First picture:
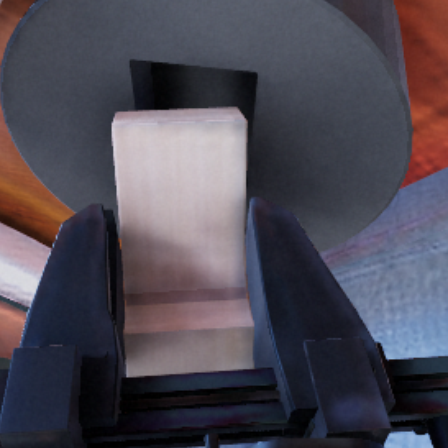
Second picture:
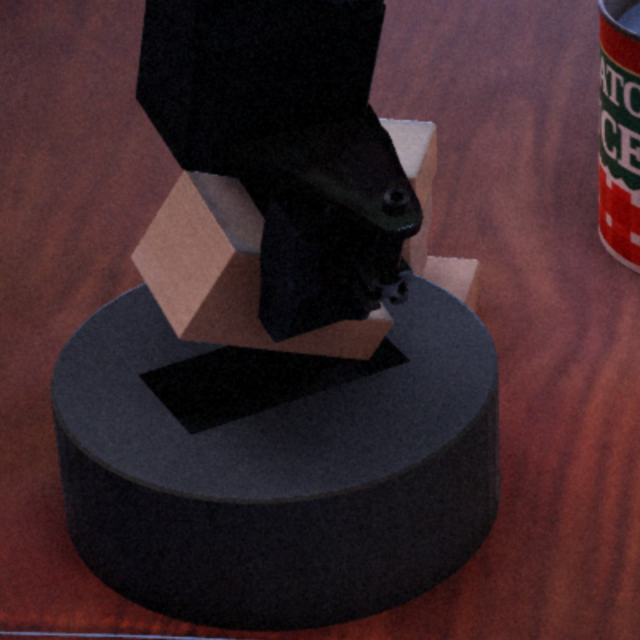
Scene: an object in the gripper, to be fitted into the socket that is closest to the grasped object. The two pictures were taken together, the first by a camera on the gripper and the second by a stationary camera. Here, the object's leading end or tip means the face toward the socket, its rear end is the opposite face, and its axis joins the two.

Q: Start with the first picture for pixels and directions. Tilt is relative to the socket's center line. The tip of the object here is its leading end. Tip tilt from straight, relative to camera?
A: 31.1° away from the camera.
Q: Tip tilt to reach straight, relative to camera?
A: 31.1° toward the camera.
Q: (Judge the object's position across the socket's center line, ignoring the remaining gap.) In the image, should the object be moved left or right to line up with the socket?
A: Left
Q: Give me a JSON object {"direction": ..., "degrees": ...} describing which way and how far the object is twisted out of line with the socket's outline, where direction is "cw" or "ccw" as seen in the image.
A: {"direction": "ccw", "degrees": 2.1}
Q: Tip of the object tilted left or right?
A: Left
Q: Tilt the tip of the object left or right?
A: Right
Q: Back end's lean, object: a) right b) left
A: a
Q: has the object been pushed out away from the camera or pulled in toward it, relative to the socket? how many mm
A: pushed out away from the camera, 5 mm
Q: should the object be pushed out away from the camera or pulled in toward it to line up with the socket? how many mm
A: pulled in toward the camera, 5 mm
